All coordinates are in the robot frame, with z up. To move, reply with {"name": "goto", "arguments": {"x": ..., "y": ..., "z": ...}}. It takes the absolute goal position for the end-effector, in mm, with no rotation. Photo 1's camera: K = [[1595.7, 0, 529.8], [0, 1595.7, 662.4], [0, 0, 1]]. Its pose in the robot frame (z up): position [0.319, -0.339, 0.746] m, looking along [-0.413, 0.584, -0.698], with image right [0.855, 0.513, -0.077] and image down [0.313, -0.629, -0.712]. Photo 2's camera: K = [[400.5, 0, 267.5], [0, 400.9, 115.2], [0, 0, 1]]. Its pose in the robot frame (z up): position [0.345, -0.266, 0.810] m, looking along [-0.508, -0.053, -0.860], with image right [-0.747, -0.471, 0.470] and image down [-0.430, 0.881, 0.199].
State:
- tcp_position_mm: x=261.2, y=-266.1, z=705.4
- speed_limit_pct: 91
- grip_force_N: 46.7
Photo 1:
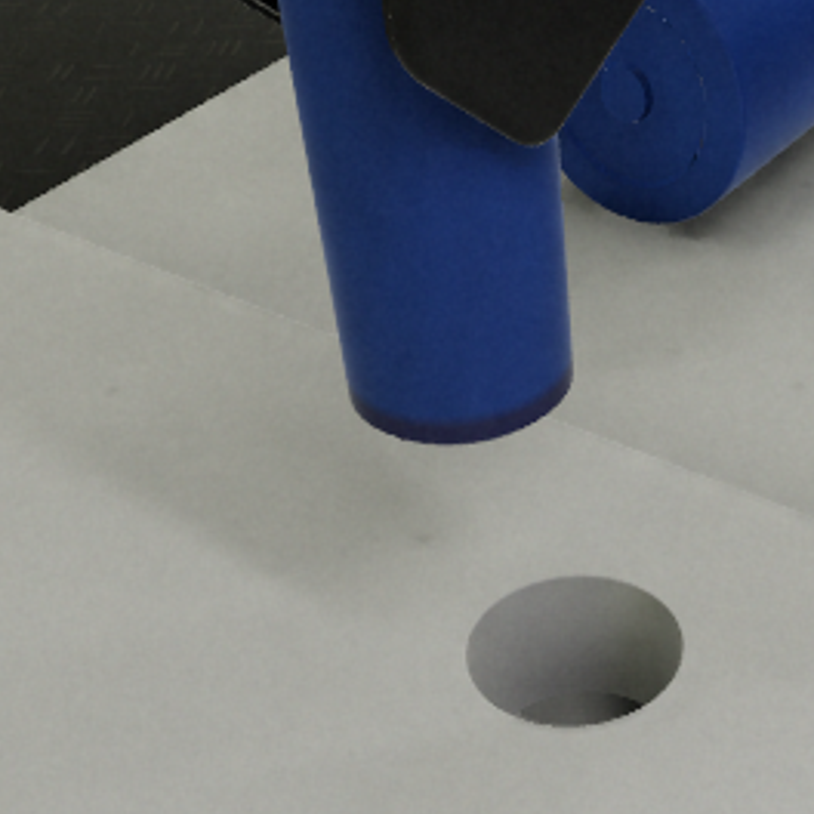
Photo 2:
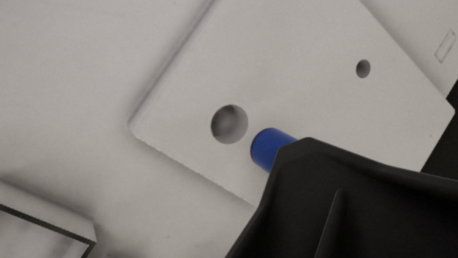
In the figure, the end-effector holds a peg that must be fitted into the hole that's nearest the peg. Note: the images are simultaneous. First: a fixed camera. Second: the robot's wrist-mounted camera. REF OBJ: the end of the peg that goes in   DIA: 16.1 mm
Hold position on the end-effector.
{"name": "goto", "arguments": {"x": 261.2, "y": -266.1, "z": 705.4}}
